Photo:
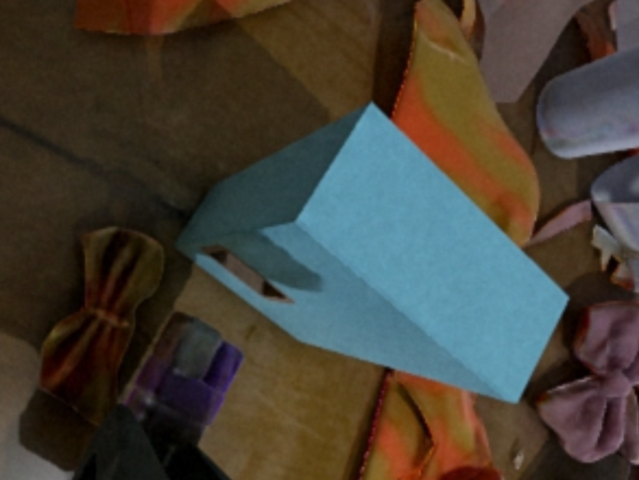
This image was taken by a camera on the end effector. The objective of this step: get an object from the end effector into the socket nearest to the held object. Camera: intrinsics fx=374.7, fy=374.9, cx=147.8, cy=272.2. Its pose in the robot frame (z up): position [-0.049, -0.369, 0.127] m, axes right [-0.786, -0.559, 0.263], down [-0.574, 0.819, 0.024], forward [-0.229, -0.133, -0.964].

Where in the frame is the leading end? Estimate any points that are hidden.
(211, 328)

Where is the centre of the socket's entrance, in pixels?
(246, 275)

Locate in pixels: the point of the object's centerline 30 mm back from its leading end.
(158, 427)

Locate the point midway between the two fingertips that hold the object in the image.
(141, 436)

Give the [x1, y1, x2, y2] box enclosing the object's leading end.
[176, 309, 244, 348]

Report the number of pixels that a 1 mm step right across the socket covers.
3.5

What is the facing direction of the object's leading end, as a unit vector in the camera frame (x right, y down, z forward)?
[0.49, -0.86, 0.14]

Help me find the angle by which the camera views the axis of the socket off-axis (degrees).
75 degrees

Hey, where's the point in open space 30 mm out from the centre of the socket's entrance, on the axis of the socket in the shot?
(191, 360)

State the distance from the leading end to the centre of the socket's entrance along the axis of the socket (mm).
19.5 mm

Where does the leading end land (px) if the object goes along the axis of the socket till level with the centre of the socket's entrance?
(247, 271)

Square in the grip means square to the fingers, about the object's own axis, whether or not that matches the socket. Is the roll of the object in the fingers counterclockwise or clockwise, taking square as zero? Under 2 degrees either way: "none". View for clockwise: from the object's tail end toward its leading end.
Clockwise

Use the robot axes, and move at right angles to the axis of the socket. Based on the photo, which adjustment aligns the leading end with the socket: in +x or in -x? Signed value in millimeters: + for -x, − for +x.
1.9

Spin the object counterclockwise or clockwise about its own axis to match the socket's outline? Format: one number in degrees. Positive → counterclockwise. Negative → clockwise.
12

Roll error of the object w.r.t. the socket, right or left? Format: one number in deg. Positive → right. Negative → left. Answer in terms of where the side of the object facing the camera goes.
12

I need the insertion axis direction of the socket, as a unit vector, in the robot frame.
[0.00, -1.00, 0.00]

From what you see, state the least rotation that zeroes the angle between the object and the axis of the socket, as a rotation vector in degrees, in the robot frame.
[-1, 0, -4]

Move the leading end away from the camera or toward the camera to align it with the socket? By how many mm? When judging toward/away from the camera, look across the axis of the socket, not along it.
Can't tell exactly from this view: somewhere between 2.0 mm away and 12.0 mm away. I'd look again from closer, or from another side.

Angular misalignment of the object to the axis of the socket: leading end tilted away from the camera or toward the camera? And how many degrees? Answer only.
Toward, 1 degree

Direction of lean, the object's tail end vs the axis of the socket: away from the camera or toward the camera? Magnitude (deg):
Away, 1 degree

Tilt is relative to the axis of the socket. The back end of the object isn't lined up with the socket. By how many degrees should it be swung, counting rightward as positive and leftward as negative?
-4°

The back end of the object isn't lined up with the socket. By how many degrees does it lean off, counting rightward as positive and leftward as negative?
+4°
